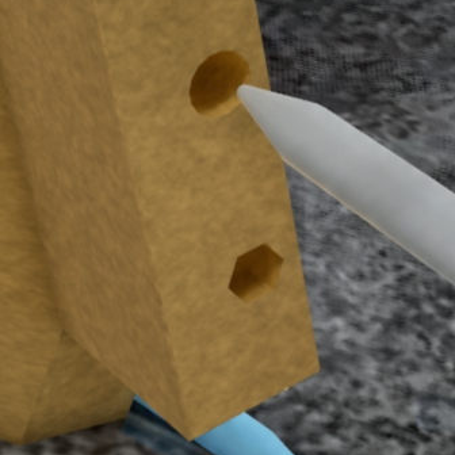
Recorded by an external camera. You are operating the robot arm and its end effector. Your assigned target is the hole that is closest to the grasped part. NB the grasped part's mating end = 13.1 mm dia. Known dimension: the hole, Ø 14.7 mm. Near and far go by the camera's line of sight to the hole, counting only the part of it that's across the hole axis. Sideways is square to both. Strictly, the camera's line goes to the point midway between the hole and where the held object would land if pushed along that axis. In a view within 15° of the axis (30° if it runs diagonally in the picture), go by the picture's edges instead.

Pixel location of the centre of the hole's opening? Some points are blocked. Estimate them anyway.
(220, 84)

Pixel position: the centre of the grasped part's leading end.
(242, 91)

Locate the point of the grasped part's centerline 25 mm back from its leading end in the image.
(312, 140)

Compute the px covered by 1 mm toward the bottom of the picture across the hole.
4.9

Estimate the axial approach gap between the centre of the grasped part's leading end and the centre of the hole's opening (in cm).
0.90

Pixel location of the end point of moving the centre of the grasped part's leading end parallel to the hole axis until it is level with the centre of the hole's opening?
(218, 75)

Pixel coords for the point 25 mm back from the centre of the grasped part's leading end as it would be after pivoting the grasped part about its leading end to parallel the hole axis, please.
(311, 137)

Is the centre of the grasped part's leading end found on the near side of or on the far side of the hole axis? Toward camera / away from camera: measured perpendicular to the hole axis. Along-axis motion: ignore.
near side

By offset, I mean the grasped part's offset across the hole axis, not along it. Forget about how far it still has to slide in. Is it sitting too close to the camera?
Yes

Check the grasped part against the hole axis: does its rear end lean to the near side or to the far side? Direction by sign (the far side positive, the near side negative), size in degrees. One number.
1

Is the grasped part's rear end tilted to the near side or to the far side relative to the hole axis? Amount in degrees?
1° to the far side
